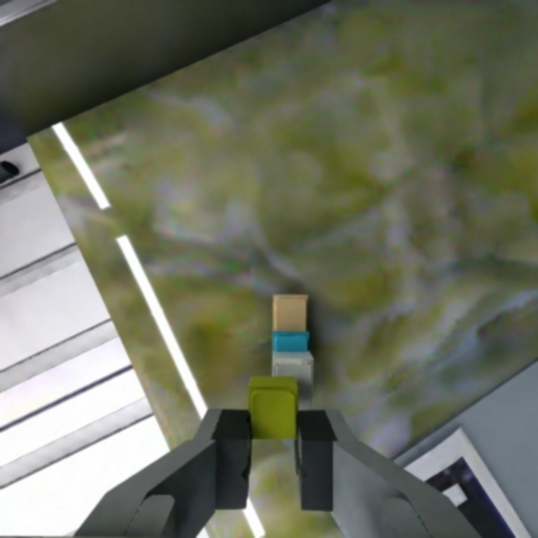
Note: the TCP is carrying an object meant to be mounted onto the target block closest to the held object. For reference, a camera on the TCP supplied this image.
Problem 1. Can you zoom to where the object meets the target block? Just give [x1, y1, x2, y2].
[230, 320, 360, 450]
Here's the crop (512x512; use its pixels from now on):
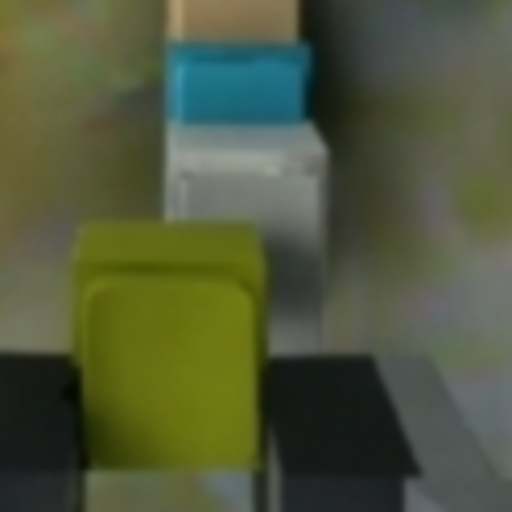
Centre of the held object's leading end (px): [168, 312]
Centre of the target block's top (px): [250, 283]
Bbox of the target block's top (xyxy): [178, 167, 322, 399]
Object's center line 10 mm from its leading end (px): [170, 367]
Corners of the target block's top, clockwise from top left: [181, 167], [322, 169], [321, 399], [178, 398]
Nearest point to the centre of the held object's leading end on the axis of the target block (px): [257, 313]
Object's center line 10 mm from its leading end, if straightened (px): [171, 379]
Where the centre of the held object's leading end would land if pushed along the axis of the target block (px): [167, 282]

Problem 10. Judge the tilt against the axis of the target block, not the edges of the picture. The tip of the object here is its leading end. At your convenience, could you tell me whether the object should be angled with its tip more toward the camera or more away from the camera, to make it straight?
Toward

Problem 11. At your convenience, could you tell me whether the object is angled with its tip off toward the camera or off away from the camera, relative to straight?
Away

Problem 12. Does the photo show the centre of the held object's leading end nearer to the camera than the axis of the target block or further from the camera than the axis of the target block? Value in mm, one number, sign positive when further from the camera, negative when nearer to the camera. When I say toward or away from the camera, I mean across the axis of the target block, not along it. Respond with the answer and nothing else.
-1

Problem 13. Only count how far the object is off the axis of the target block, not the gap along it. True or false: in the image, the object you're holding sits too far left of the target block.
True

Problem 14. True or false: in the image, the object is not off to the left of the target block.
False

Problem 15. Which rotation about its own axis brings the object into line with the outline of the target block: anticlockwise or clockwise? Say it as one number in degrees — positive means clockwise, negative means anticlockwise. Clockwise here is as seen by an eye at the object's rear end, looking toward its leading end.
+1

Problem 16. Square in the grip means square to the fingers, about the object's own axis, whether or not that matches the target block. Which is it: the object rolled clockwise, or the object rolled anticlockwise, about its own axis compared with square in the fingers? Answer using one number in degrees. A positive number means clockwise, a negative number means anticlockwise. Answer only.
-1
